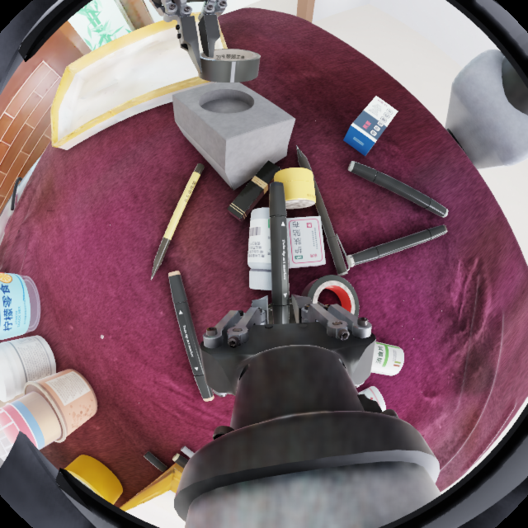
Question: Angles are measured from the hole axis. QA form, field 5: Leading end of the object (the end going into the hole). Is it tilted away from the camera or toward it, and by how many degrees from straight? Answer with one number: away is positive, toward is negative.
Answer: -3.5°
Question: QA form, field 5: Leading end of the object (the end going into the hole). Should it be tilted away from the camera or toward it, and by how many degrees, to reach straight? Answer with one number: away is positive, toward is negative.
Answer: 3.5°
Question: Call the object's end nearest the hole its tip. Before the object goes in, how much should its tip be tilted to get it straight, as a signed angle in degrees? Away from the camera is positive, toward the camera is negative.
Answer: +3.5°
